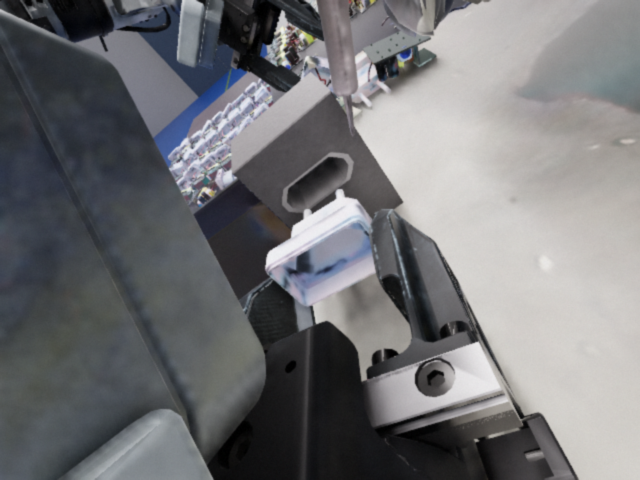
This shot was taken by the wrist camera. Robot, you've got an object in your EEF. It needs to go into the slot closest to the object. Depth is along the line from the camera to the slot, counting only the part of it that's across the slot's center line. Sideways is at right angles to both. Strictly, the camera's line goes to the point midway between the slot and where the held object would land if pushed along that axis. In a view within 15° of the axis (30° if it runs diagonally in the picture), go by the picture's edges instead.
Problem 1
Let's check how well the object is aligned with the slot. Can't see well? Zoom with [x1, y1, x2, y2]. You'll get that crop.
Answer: [240, 110, 420, 290]
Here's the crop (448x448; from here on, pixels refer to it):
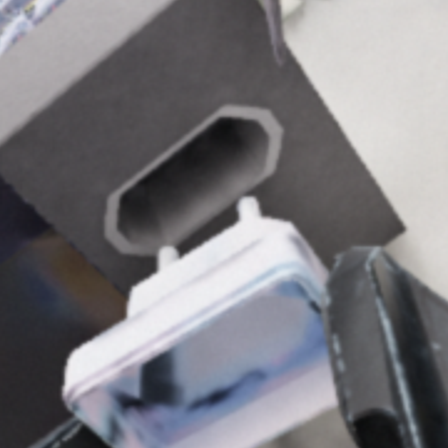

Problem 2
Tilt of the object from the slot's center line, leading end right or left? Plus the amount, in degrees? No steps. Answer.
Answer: Right, 10 degrees

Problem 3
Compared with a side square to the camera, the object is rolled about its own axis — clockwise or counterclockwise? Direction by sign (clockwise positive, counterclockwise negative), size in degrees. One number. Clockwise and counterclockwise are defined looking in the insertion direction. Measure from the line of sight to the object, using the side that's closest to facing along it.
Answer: -30

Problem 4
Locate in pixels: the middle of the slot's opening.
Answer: [192, 184]

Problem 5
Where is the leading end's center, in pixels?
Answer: [207, 226]

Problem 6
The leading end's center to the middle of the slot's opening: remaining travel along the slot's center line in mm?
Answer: 12.7 mm

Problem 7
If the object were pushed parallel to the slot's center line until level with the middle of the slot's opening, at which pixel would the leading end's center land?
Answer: [193, 196]
